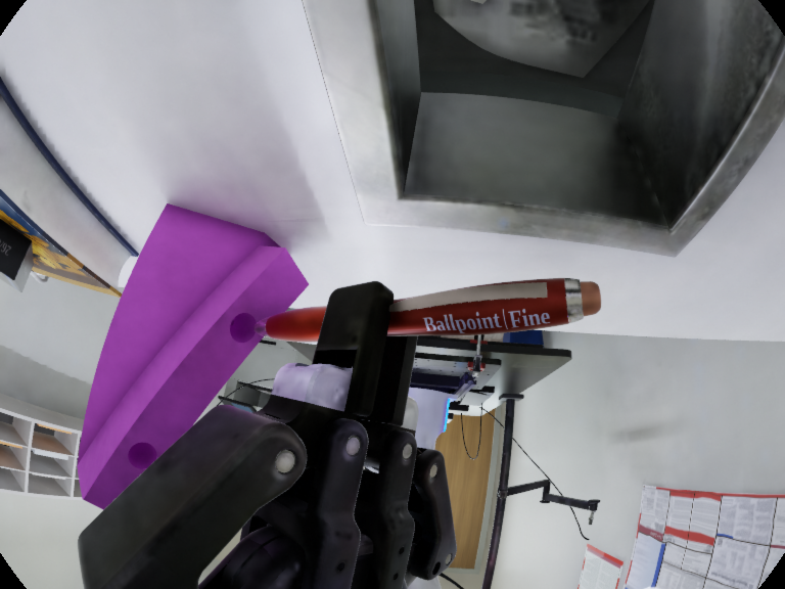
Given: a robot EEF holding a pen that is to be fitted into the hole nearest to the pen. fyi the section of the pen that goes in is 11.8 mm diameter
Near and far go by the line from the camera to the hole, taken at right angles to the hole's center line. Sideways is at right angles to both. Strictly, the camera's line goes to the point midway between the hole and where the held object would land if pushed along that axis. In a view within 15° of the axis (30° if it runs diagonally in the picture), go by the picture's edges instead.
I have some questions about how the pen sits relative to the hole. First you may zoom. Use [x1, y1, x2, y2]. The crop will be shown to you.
[200, 280, 330, 410]
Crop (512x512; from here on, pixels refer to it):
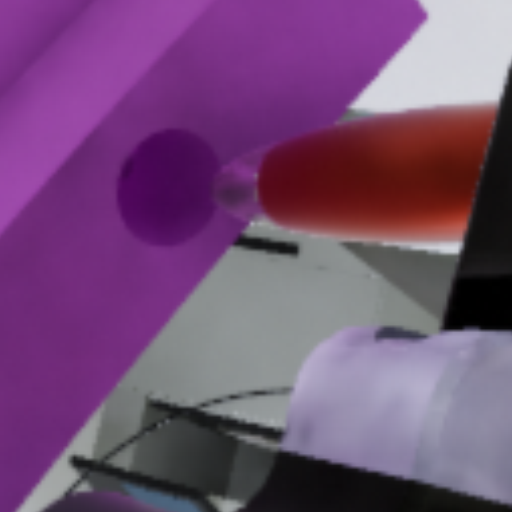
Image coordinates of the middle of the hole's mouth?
(170, 188)
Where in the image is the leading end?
(222, 189)
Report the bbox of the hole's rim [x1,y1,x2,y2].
[116, 128, 221, 246]
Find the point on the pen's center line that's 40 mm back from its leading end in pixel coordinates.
(442, 176)
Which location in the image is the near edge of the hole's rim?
(123, 164)
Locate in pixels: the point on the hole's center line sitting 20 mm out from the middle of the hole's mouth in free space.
(257, 232)
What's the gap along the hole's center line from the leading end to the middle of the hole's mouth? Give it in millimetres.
1.7 mm
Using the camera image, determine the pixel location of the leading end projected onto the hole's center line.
(176, 191)
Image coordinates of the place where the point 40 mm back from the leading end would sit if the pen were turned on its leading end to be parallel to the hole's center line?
(431, 286)
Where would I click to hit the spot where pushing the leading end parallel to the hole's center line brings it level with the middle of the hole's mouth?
(215, 186)
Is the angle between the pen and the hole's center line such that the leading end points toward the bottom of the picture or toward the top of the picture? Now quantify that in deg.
down, 14 degrees
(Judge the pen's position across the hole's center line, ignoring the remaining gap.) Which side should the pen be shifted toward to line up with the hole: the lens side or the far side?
the lens side
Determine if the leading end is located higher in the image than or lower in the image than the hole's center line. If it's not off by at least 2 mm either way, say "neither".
higher
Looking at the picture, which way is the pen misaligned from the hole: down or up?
Up
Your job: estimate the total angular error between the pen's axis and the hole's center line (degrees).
15 degrees
